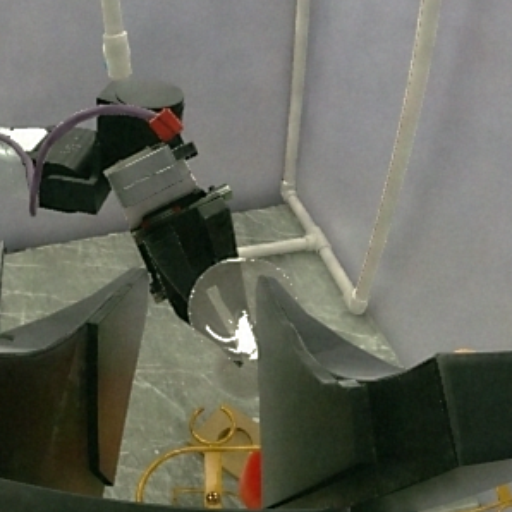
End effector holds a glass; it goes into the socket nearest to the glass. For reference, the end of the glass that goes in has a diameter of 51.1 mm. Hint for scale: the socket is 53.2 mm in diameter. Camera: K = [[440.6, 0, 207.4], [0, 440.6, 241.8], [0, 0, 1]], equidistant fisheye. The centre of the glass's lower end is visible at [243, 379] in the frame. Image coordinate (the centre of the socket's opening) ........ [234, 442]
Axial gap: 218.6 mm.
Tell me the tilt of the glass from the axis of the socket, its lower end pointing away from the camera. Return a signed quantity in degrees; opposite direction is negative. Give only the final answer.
+18.6
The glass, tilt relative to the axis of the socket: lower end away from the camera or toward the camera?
Away
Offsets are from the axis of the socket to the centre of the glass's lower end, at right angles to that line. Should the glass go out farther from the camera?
Yes
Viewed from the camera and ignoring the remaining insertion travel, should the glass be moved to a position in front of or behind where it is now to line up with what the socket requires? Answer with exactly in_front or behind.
behind
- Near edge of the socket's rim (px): [231, 458]
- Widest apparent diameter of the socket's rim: 36 px
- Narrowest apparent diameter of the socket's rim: 32 px
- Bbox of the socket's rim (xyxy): [216, 426, 251, 458]
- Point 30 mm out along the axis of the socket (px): [235, 435]
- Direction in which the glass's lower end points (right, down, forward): [0.07, 0.49, 0.87]
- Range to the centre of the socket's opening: 67.5 cm
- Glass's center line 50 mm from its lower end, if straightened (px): [247, 354]
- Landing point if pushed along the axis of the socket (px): [232, 451]
